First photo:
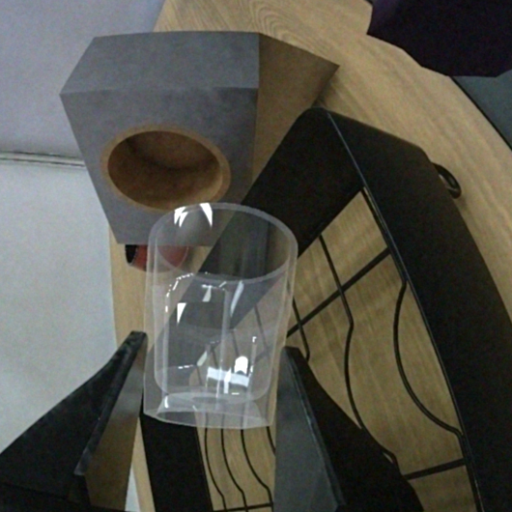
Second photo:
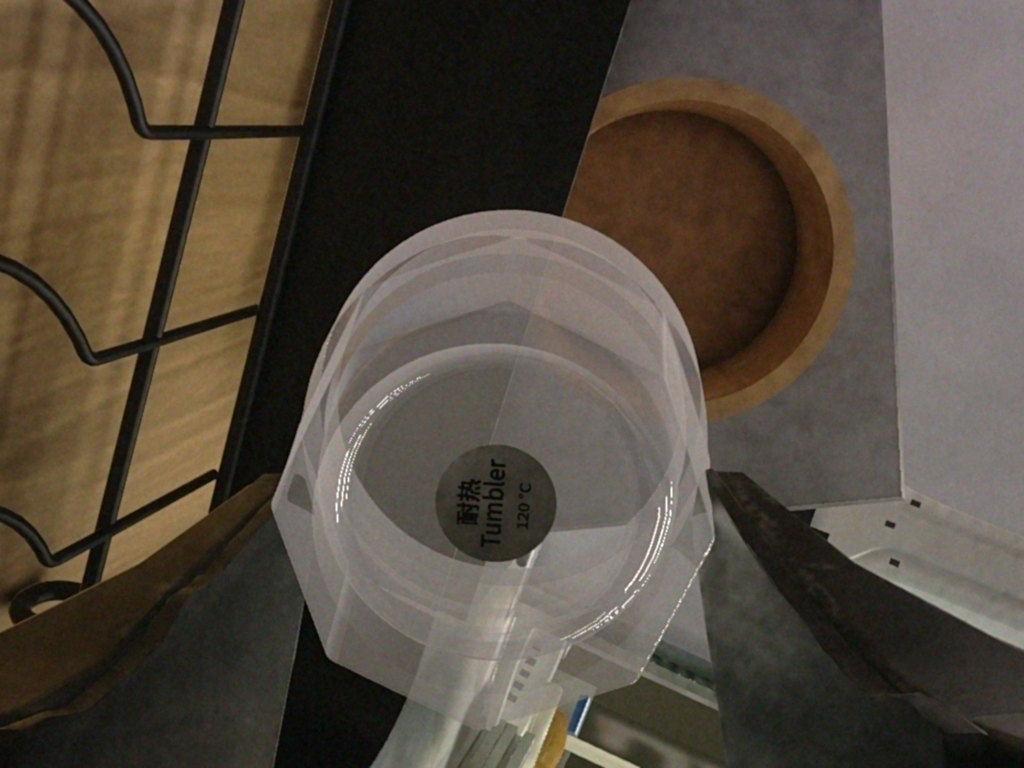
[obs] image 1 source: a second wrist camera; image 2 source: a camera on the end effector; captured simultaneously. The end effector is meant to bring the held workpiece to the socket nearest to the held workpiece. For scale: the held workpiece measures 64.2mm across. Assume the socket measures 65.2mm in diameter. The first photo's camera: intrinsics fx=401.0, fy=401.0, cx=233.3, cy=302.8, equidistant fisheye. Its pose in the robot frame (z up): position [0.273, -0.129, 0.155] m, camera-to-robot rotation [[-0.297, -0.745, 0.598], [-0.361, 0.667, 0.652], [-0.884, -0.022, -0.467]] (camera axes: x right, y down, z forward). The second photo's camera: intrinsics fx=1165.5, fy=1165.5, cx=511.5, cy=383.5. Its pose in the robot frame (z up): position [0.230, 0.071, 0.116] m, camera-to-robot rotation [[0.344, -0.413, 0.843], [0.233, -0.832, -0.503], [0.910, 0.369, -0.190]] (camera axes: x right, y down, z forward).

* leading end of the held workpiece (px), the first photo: [222, 249]
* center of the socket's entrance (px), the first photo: [164, 174]
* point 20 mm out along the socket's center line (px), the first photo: [158, 201]
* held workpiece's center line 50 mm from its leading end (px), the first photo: [213, 361]
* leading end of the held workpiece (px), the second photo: [509, 402]
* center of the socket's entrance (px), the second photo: [680, 255]
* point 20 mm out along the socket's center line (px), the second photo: [692, 261]
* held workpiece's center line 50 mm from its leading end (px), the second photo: [500, 472]
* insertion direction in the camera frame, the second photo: [0.03, -0.17, 0.98]
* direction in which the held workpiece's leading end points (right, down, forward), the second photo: [0.02, -0.16, 0.99]
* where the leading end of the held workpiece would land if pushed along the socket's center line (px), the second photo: [518, 351]
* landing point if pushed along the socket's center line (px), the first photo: [230, 153]
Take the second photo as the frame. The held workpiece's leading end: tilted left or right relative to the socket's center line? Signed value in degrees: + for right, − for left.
-1
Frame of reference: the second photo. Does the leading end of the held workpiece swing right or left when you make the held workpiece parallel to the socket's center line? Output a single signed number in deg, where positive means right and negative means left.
1
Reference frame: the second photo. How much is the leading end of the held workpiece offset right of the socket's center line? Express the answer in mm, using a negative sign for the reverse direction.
-34.9
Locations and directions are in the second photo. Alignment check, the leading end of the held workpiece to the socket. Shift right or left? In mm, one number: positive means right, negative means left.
34.9
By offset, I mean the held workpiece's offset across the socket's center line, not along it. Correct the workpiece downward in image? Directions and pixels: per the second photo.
No
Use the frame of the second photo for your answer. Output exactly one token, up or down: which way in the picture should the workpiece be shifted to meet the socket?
up
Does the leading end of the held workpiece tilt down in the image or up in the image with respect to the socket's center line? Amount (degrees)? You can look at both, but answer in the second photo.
down, 1°
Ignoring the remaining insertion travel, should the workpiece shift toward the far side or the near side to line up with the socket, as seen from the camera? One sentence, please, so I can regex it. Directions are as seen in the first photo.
It should shift toward the far side.
